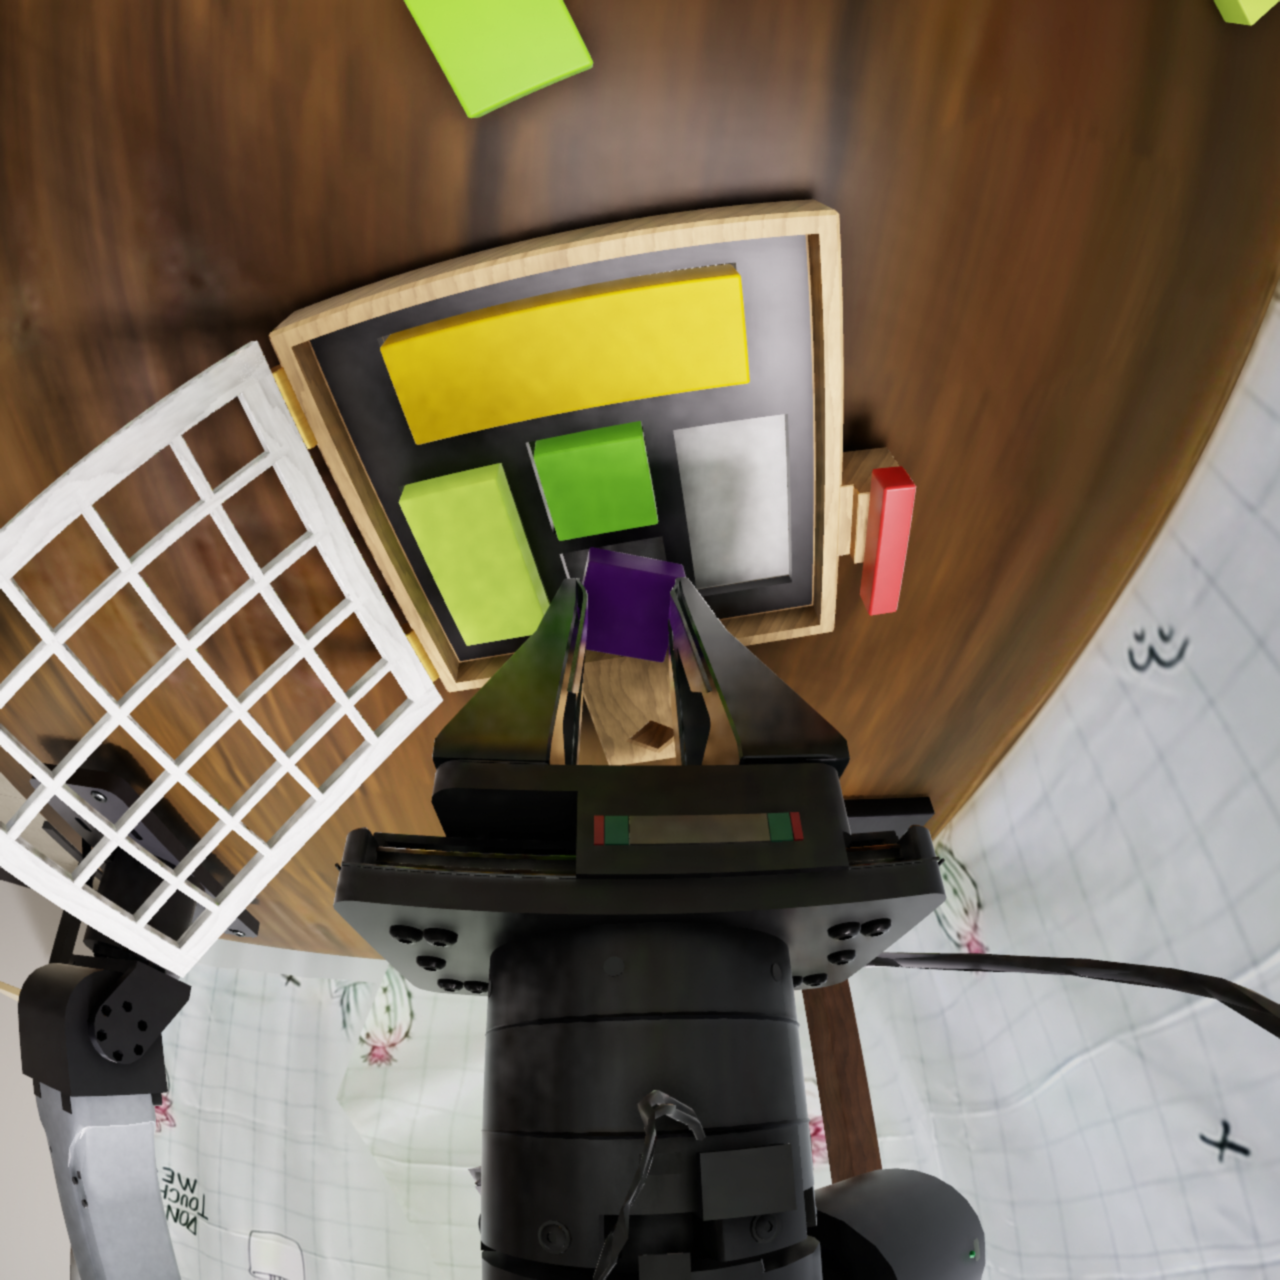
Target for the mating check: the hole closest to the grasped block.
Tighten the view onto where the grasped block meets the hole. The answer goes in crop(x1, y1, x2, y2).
crop(530, 490, 730, 690)
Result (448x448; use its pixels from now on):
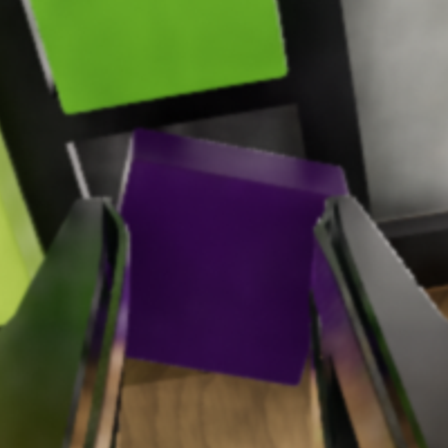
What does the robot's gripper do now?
Tilt the grasped block's rear end 15 degrees further from the camera, pivoting on its leading end. Roll it 23 degrees anticlockwise, as seen from its rear end. Move the grasped block 0.2 cm to the left. Then push it straight in.
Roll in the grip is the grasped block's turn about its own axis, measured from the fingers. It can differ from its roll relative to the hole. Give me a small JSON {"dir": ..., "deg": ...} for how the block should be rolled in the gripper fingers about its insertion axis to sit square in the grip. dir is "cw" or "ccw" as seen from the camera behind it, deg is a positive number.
{"dir": "ccw", "deg": 10}
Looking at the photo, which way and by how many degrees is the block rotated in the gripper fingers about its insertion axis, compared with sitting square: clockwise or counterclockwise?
clockwise, 10°
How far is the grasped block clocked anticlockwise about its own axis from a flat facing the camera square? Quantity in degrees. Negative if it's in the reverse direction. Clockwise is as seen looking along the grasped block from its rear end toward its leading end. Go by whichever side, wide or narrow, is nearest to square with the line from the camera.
-15
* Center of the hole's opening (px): (201, 209)
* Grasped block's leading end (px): (216, 239)
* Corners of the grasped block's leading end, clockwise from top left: (133, 125), (343, 165), (293, 345), (95, 310)
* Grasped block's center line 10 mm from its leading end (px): (218, 275)
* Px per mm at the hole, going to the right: 7.5
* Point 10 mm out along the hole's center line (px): (205, 260)
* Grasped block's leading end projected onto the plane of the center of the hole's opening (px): (214, 210)
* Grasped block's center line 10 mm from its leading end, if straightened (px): (220, 293)
